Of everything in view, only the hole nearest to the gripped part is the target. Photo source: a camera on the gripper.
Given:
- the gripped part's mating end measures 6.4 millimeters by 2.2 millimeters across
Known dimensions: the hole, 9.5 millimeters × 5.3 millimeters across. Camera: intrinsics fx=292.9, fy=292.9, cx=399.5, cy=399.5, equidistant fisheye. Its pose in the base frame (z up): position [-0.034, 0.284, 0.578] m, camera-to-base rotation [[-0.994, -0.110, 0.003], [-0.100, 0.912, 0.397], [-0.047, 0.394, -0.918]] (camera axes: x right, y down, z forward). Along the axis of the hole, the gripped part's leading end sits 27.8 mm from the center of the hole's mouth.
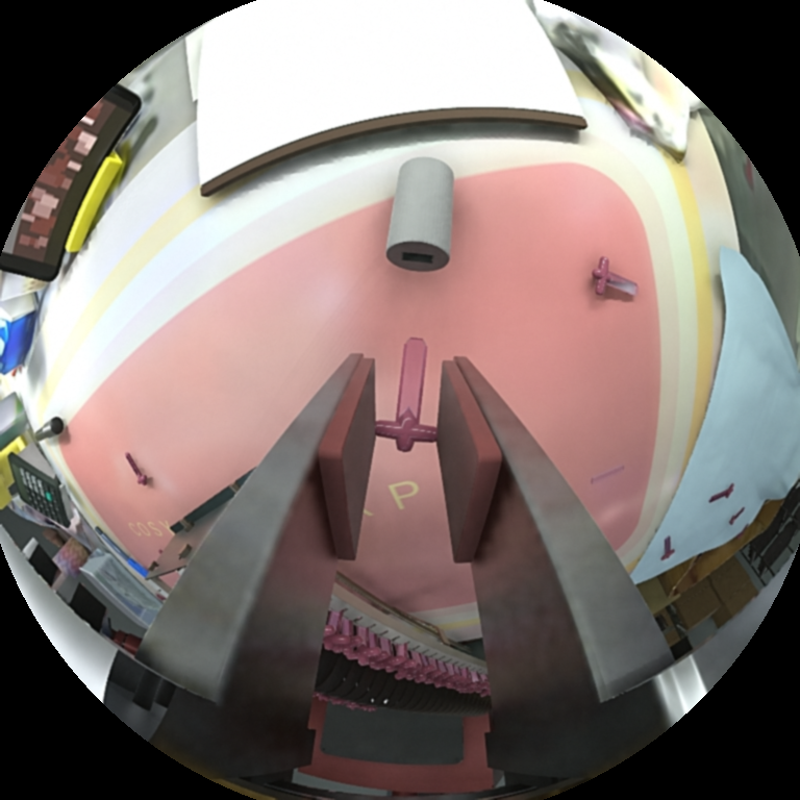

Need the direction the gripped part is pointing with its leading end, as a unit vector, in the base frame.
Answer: [0.00, -0.91, -0.41]
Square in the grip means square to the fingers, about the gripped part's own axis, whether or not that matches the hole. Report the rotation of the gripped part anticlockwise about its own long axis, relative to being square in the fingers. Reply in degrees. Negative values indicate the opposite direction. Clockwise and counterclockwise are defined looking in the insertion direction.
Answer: 0
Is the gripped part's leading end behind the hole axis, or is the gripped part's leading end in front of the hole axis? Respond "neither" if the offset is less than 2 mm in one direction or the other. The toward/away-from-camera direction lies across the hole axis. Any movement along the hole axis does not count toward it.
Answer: in front
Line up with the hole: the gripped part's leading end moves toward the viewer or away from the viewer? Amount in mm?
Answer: away, 4 mm
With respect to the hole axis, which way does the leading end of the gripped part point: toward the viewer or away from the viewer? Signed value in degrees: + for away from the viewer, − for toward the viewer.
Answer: -1
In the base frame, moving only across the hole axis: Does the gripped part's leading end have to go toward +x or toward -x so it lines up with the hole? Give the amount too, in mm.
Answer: +x, 2 mm
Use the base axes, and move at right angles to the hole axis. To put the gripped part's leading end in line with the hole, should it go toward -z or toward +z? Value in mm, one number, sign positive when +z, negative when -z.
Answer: -4
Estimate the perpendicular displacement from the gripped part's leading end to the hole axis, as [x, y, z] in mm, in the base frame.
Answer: [2.1, 1.9, -4.0]
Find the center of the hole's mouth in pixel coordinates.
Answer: (417, 257)
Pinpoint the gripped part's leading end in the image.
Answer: (416, 338)
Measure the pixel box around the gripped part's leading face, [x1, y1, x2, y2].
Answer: [406, 336, 426, 340]
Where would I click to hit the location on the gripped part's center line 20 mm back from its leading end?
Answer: (408, 411)
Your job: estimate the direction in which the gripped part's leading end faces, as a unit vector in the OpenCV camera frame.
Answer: [0.11, -0.99, 0.01]
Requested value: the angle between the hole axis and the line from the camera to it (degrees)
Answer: 61°
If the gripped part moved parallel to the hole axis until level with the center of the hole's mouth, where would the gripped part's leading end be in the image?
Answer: (425, 251)
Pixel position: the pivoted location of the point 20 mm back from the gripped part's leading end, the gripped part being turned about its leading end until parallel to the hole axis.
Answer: (408, 411)
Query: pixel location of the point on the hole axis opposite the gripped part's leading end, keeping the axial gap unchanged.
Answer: (408, 341)
